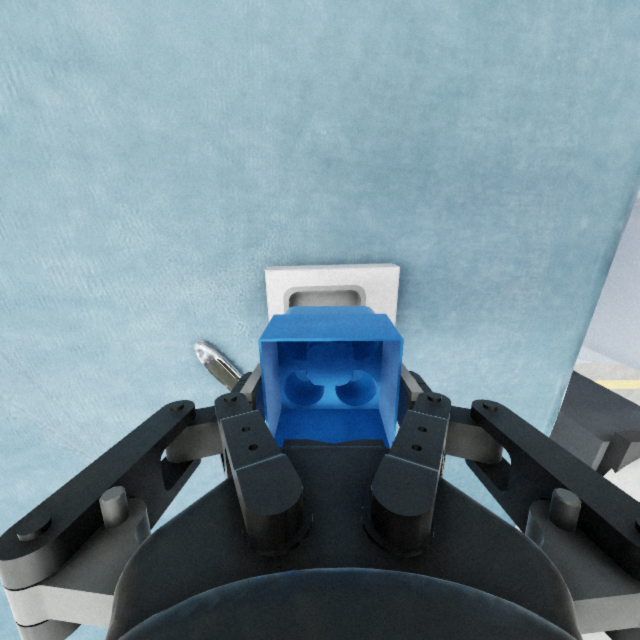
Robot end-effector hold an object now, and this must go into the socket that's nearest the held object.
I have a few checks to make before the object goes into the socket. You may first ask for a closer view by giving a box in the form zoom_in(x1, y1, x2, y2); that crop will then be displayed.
zoom_in(210, 220, 430, 440)
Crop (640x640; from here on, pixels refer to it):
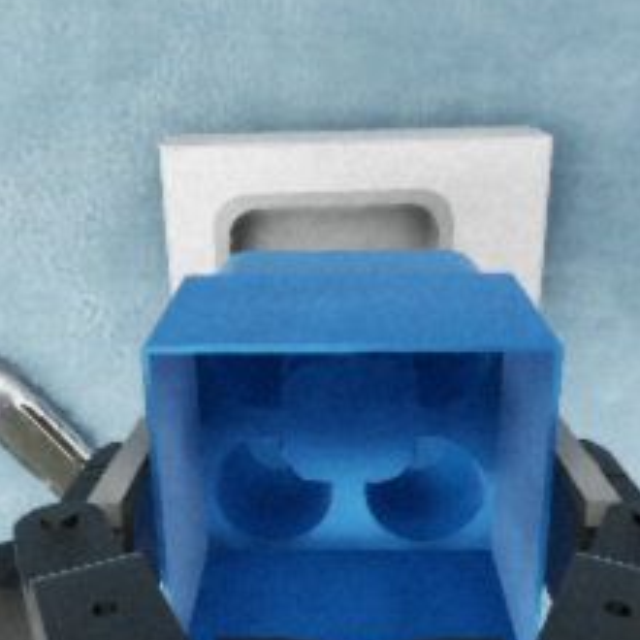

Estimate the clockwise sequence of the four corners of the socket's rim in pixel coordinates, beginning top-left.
(227, 209), (440, 202), (433, 393), (237, 403)

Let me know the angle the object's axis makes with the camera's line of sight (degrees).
24.5

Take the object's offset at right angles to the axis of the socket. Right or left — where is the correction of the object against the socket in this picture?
Right

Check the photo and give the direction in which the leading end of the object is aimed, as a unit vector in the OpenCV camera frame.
[0.02, -0.32, 0.95]

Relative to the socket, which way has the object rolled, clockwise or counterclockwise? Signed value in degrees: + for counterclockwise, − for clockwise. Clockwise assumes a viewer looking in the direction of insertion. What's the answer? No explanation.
0.0

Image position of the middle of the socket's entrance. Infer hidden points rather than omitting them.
(335, 306)

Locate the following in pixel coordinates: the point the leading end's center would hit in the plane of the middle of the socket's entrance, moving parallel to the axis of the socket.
(325, 289)

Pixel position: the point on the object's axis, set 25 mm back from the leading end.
(348, 428)

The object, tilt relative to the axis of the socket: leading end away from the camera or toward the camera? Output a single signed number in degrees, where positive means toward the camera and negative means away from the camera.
-2.2

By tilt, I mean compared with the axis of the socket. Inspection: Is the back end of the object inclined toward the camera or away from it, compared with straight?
The back end is inclined 2.2° toward the camera.

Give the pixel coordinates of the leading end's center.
(347, 375)

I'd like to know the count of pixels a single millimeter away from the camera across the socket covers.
3.1

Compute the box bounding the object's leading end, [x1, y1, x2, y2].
[209, 248, 485, 489]

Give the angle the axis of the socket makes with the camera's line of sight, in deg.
21.1

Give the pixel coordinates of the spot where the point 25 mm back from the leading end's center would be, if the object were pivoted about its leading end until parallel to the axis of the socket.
(361, 430)

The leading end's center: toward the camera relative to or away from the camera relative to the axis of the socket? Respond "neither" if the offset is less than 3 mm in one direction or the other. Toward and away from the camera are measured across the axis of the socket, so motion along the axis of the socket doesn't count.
Toward

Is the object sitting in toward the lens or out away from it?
in

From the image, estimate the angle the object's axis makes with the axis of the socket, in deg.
5.8
